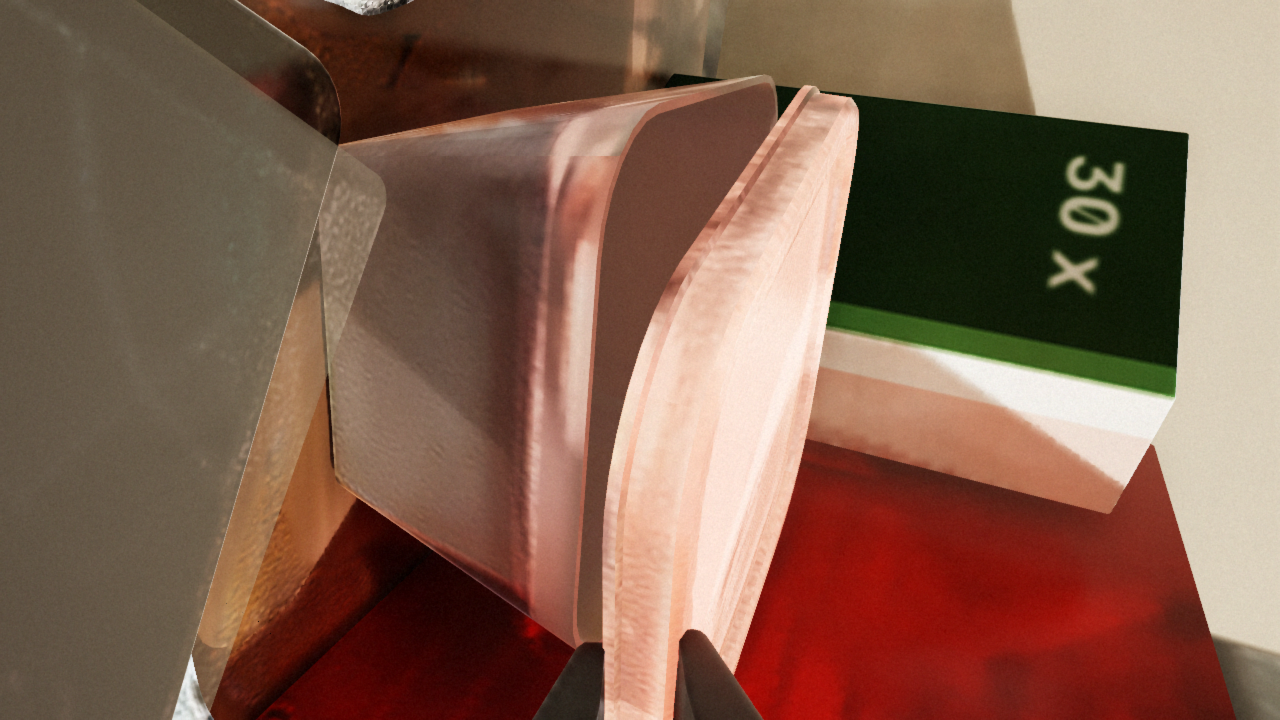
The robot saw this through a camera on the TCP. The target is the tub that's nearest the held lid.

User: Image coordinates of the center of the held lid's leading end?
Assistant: [722, 443]

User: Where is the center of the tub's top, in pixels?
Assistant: [691, 341]

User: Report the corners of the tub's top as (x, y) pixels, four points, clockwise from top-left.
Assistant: [605, 114], [787, 67], [732, 447], [565, 704]

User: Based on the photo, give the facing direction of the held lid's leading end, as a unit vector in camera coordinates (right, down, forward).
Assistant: [-0.94, -0.22, 0.27]

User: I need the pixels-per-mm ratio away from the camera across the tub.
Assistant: 1.3

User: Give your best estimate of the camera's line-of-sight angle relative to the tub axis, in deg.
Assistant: 75°

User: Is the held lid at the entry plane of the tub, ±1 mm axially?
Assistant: no

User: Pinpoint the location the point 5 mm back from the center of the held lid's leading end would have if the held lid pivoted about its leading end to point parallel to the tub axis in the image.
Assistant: [749, 450]

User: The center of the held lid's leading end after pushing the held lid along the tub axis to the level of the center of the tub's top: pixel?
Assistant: [648, 424]

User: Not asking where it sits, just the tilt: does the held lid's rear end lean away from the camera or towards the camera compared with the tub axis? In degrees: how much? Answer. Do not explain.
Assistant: away, 2°

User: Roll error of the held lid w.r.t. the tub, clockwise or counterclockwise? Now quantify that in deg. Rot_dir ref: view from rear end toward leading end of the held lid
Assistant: counterclockwise, 12°

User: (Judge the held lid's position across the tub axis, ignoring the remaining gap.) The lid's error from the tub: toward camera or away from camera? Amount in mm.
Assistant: Toward camera, 16.1 mm.

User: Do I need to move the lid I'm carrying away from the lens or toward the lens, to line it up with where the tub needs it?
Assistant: I need to move it away from the lens.

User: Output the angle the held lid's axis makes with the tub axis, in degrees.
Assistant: 2°
